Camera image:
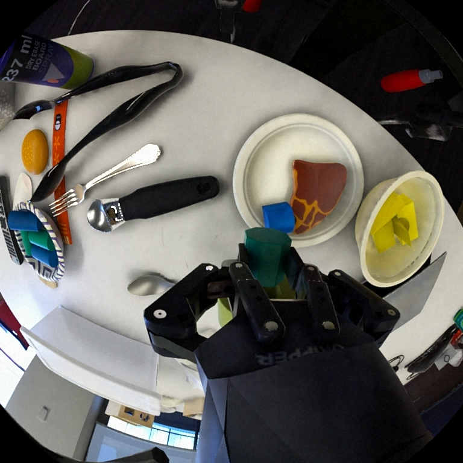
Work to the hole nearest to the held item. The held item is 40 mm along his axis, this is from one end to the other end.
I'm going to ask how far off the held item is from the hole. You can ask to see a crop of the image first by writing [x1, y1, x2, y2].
[200, 200, 320, 320]
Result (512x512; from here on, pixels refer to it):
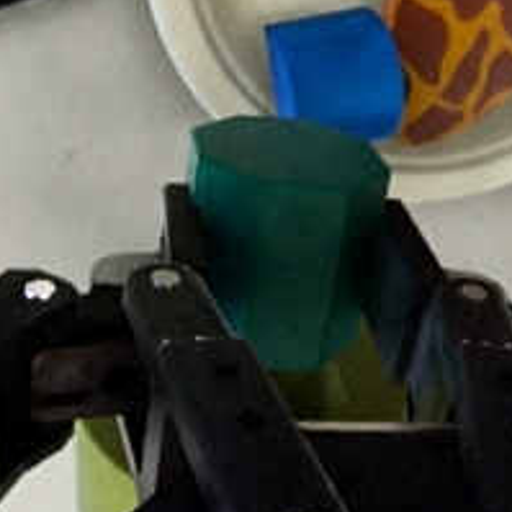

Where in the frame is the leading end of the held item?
(263, 321)

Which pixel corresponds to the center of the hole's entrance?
(253, 378)

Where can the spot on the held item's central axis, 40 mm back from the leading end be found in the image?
(290, 146)

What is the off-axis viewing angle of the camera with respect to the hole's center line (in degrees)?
49°

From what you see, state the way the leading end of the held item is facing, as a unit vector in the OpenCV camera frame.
[-0.07, 0.93, 0.35]

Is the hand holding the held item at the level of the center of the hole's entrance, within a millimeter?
No

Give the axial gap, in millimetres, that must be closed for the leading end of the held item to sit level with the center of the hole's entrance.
18.3 mm

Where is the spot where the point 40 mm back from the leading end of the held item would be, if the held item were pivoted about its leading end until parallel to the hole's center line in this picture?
(284, 152)

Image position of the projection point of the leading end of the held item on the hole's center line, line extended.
(262, 314)

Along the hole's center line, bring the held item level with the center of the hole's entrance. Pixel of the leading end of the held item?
(254, 385)

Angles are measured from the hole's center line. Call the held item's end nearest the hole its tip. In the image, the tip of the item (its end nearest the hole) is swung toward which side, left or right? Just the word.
left

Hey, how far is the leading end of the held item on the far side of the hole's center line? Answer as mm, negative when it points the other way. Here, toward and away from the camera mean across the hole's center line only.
-2.2

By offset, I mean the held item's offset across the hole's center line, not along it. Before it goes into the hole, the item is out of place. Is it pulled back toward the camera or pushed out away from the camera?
Pulled back

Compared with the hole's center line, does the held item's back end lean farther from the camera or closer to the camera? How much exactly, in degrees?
Farther, 5°

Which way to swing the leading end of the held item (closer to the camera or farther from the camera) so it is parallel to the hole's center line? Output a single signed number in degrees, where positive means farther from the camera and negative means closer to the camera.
5
